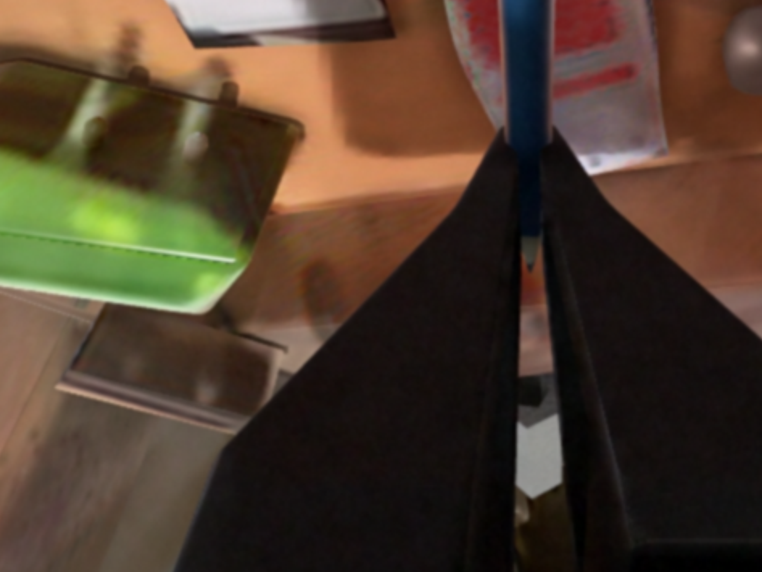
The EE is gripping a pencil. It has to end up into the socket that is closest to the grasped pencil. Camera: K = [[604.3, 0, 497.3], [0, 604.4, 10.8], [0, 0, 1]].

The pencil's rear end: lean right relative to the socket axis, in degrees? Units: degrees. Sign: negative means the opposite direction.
1
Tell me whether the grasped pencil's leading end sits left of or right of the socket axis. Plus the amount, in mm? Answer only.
right, 1.7 mm
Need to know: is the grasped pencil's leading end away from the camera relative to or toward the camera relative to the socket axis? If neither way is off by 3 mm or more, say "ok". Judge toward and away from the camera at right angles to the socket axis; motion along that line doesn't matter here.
ok
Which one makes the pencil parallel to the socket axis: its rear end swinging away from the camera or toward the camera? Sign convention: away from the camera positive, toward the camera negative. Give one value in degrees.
5
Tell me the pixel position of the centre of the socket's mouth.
(530, 388)
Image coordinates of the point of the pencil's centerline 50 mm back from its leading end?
(527, 110)
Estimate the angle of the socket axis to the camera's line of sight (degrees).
25°
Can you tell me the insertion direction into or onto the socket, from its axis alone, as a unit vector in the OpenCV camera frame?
[0.06, 0.84, 0.55]
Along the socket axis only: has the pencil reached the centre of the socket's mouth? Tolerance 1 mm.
no
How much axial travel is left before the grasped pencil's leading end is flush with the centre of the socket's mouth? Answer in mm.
54.3 mm
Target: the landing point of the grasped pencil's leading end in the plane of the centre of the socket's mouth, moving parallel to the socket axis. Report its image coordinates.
(536, 395)
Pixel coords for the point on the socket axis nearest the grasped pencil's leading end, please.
(522, 265)
